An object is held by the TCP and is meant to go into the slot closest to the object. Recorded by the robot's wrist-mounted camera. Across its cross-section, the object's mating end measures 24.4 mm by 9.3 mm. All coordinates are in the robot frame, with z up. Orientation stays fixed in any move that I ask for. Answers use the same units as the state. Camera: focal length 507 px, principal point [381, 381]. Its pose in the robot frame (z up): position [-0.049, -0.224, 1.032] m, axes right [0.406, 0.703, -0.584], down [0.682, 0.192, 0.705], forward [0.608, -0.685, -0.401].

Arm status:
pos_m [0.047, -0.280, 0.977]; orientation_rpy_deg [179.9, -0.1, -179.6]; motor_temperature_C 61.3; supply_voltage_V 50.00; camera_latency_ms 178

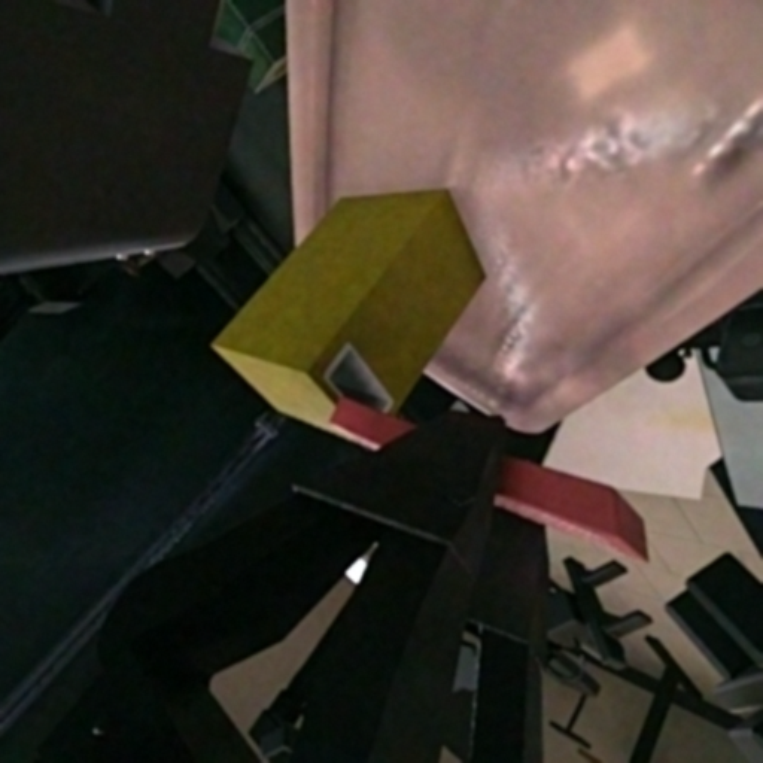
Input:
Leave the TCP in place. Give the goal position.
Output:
[0.047, -0.280, 0.977]

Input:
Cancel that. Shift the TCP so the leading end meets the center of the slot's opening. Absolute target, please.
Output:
[0.046, -0.289, 0.966]
